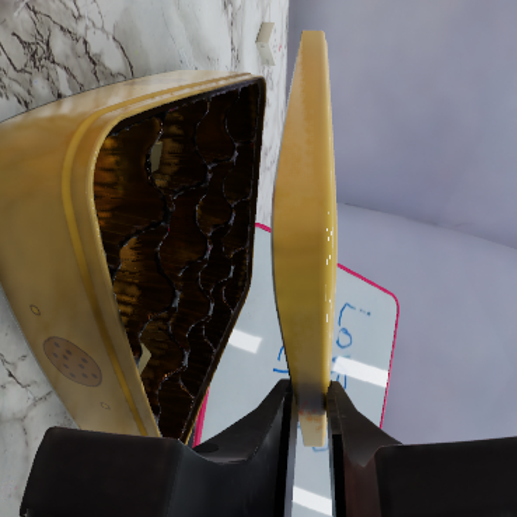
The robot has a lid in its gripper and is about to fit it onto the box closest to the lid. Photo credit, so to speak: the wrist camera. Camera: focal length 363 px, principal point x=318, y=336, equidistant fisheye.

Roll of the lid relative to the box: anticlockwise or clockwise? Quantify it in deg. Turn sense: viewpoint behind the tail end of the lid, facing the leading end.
Anticlockwise, 16.9°
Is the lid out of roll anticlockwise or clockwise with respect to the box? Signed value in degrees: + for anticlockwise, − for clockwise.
16.9
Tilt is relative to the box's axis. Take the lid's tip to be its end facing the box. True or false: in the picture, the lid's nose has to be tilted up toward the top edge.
True
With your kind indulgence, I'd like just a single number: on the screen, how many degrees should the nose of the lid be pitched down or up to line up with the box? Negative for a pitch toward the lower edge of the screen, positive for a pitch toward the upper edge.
+11.2°
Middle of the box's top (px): x=214, y=252
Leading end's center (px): x=301, y=240
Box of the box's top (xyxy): [80, 73, 269, 476]
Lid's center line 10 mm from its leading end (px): x=320, y=240
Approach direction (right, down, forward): [-0.98, -0.20, -0.01]
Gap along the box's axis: 45.8 mm
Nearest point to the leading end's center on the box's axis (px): x=295, y=267
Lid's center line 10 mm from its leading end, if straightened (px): x=319, y=243
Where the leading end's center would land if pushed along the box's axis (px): x=220, y=226
